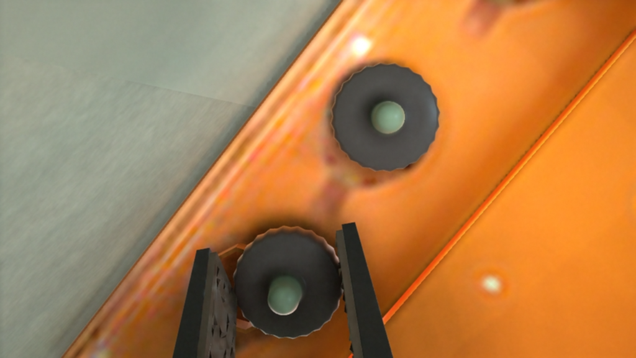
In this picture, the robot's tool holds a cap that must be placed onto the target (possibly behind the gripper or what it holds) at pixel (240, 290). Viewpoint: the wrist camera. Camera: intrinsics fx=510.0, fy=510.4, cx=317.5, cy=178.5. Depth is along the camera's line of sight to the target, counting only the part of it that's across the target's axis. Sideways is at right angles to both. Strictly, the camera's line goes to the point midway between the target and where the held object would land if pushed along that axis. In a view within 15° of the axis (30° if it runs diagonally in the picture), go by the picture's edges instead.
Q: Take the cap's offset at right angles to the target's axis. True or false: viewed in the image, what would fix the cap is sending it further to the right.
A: False
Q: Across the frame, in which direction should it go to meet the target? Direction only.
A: left
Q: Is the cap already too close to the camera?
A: Yes
